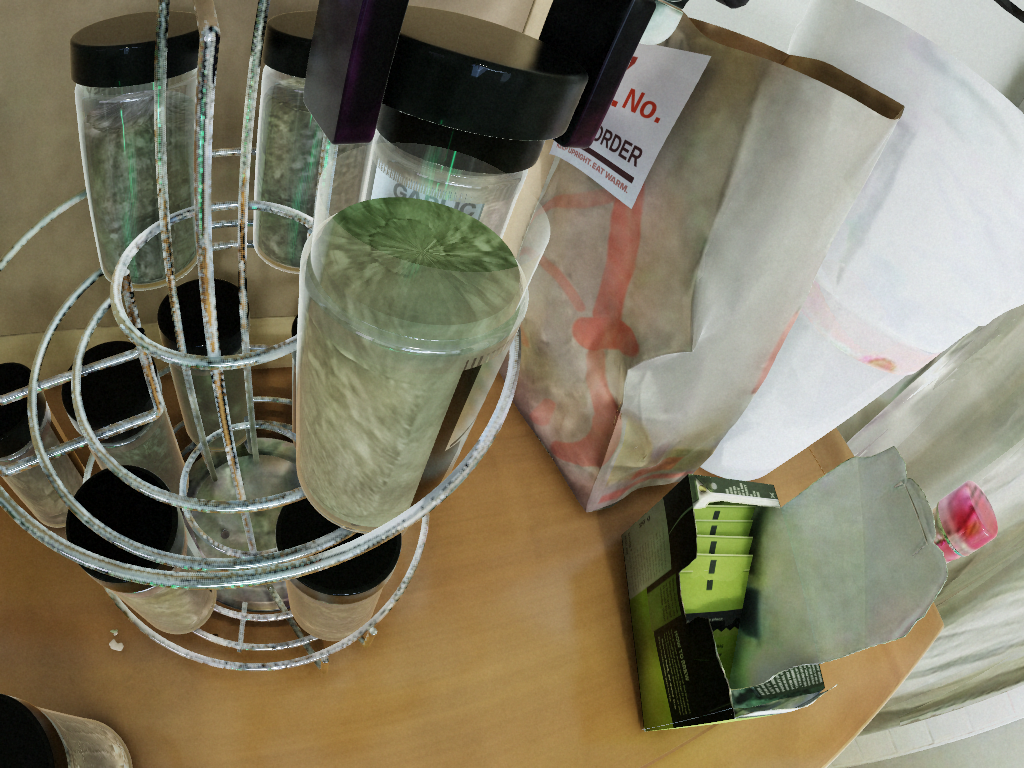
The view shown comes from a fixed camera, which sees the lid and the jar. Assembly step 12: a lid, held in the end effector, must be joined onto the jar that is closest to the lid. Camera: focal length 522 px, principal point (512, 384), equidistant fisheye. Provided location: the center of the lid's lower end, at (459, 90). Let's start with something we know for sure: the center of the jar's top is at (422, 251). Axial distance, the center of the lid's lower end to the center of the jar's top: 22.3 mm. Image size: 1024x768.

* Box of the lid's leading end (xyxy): [346, 54, 566, 141]
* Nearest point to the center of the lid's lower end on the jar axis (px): (455, 141)
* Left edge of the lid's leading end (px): (350, 64)
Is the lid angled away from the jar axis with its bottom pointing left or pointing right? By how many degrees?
Left, 0.3°
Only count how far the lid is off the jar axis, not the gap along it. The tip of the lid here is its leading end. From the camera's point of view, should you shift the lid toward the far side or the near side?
The near side
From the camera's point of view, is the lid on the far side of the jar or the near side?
The far side
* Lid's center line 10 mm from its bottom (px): (474, 45)
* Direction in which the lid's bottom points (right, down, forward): [-0.33, 0.63, 0.70]
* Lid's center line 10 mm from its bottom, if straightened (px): (474, 45)
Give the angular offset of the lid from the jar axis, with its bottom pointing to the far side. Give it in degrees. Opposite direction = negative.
-1.0
